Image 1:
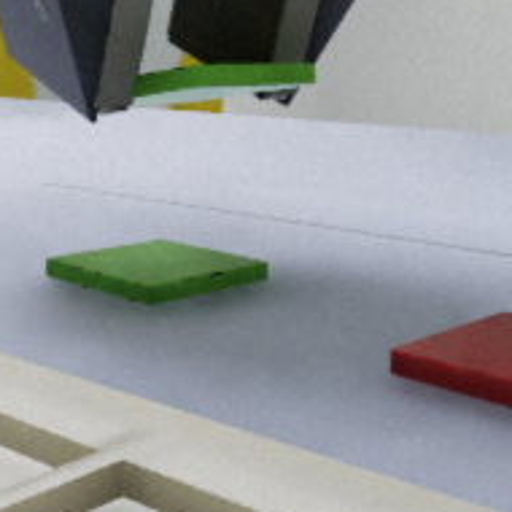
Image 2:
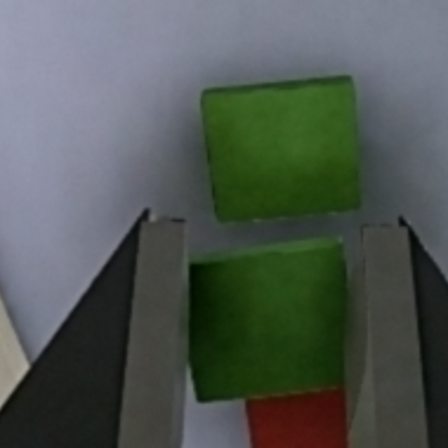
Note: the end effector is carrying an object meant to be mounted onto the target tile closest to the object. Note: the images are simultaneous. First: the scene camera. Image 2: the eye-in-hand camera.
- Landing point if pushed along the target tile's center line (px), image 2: (263, 222)
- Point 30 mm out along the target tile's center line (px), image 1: (156, 71)
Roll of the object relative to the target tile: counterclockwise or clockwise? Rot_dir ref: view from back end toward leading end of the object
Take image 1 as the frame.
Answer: Counterclockwise
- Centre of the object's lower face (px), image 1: (193, 96)
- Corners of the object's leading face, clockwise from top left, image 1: (69, 108), (196, 87), (319, 83), (190, 102)
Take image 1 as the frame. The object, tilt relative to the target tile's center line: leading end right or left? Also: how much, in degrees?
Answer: 6 degrees right
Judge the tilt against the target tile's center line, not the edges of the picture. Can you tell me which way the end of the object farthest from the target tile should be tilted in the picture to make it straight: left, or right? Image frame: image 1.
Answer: Right
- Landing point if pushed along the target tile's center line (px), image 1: (192, 278)
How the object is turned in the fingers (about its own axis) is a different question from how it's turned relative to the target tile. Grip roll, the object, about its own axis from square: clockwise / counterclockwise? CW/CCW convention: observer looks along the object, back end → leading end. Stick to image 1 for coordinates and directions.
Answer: Counterclockwise
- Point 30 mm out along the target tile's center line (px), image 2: (291, 260)
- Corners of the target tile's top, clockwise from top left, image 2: (198, 95), (355, 80), (363, 211), (216, 225)
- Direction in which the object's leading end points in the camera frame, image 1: [0.10, 1.00, -0.02]
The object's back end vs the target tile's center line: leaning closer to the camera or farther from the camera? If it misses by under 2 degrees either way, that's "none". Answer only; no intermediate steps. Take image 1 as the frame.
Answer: Farther
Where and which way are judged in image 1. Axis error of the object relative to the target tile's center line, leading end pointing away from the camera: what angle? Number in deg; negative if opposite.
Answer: -7
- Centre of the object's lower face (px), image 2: (266, 318)
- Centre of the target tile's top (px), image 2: (283, 156)
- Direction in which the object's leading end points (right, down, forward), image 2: [0.05, -0.20, 0.98]
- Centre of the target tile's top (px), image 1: (156, 259)
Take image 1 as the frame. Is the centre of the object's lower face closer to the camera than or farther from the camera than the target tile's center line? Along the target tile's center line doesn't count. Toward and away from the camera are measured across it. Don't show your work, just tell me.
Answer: Closer
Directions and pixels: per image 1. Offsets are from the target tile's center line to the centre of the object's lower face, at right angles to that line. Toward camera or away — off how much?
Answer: 12.7 mm toward the camera.
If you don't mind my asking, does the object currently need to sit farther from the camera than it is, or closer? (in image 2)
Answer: closer
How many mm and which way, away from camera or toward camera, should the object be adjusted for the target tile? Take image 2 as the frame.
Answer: 13.3 mm toward the camera.
